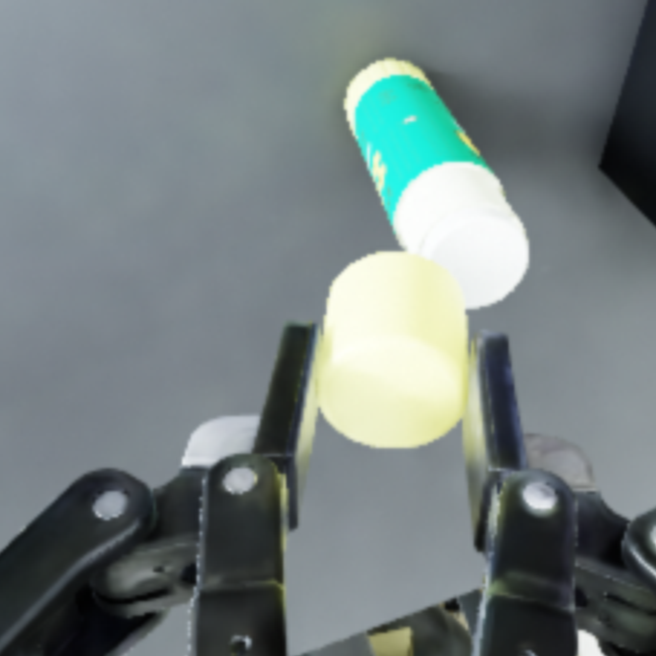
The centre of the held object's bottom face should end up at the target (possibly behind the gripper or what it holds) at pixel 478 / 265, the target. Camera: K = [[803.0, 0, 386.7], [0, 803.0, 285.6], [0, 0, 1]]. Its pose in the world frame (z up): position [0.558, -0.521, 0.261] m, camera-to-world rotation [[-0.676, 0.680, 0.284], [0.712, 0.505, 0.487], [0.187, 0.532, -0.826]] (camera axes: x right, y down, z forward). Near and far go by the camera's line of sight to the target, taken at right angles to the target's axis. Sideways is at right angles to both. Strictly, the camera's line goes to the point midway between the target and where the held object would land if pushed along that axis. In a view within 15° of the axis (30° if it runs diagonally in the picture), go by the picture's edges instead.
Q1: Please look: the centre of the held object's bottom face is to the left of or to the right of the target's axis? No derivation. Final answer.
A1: left
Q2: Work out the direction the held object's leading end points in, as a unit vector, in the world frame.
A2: [-0.21, 0.12, -0.97]
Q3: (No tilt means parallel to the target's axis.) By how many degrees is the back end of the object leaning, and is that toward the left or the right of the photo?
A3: 13.8°, toward the left.
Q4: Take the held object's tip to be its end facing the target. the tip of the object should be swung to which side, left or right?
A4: left
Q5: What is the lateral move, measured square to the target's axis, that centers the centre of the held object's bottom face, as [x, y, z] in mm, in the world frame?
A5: [-18.1, 10.6, 0.0]
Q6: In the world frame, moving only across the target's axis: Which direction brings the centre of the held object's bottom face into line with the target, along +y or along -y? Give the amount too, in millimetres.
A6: +y, 10.6 mm
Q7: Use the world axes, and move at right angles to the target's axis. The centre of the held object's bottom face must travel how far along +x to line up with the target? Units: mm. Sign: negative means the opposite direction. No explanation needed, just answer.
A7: -18.1
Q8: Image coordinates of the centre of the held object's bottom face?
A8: [396, 307]
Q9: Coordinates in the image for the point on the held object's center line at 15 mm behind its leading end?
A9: [394, 351]
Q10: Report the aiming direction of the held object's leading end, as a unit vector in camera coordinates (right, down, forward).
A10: [0.04, -0.60, 0.80]
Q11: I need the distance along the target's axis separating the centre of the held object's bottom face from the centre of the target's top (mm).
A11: 5.2 mm
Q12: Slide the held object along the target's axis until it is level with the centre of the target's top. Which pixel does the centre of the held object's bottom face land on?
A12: [392, 295]
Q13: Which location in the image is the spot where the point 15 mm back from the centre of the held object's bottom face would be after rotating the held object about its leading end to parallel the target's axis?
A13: [410, 347]
